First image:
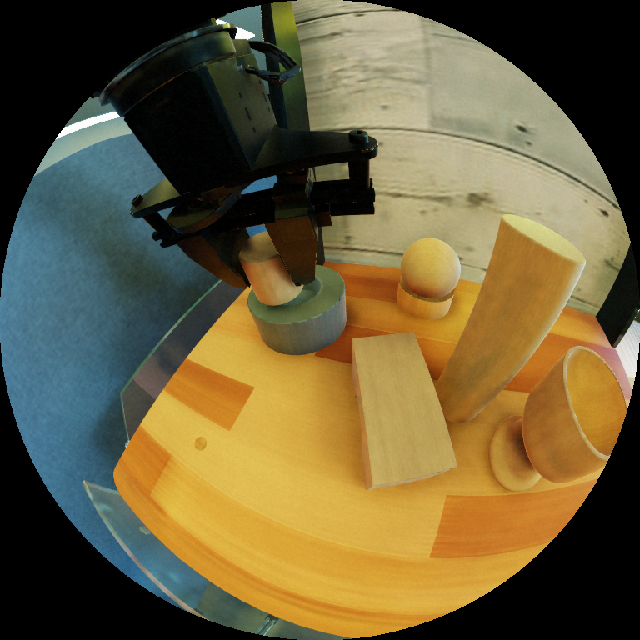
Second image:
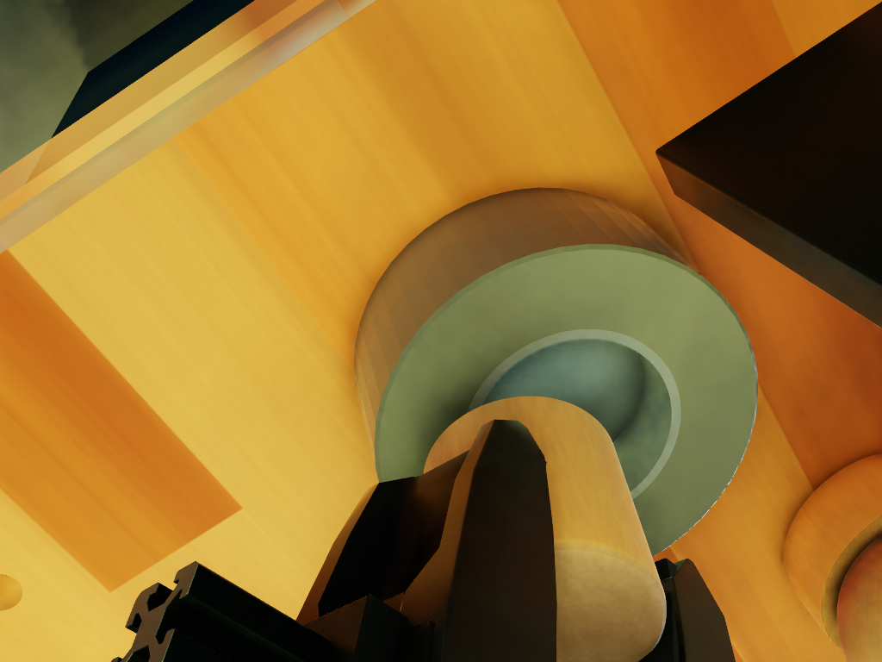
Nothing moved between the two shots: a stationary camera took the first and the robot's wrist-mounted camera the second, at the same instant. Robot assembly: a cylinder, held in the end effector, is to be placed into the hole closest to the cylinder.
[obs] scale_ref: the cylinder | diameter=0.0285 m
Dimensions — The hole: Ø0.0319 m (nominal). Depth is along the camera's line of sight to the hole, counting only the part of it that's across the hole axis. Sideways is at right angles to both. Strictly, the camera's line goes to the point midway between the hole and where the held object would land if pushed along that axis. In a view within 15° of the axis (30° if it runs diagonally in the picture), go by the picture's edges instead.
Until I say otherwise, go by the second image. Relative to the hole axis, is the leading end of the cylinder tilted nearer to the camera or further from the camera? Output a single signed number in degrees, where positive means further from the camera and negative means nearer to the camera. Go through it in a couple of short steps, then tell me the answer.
Leading end at (520,475)
10 mm back along its center line: (530,522)
If it were straight, that would be at (538,514)
The difference has a component of 3.1 px further from the camera
At about 5.76 px/mm, that's 3.1 / 5.76 = 0.5 mm
Its rear end leans asin(0.5 / 10) = 3° that way, so its leading end points nearer to the camera
Answer: -3
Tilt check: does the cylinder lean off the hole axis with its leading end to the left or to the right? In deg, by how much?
9 degrees right
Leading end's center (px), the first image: (279,286)
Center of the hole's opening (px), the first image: (294,288)
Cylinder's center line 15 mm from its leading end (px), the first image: (272,266)
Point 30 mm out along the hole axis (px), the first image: (285,243)
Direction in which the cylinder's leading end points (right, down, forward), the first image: [0.13, 0.60, 0.79]
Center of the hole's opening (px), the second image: (572,432)
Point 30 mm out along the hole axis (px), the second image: (642,552)
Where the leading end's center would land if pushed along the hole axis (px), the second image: (507,448)
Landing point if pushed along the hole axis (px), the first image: (282,296)
